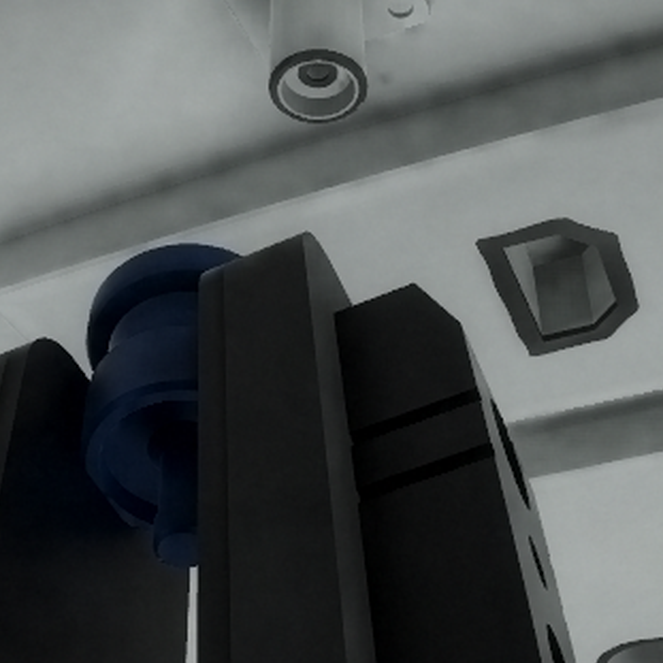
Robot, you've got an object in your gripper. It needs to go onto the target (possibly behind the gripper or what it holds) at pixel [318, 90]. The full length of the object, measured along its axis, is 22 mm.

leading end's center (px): [190, 324]
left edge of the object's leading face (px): [89, 324]
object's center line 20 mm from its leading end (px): [180, 523]
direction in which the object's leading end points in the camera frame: [0.02, -0.68, 0.74]
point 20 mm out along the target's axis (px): [322, 271]
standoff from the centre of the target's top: 25.8 mm
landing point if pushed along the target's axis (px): [205, 81]
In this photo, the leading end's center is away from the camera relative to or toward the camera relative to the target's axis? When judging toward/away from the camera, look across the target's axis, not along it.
toward
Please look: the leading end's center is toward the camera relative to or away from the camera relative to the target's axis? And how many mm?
toward, 0.8 mm
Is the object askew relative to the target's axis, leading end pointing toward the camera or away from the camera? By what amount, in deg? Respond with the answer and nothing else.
away, 17.0 degrees
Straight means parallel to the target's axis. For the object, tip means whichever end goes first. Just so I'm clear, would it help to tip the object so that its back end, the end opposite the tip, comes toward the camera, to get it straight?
No
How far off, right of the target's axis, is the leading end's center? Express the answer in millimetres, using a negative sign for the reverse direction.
-9.5
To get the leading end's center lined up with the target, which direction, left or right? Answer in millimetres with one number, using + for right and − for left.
9.5
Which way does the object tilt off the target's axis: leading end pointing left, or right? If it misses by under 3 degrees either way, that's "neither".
neither
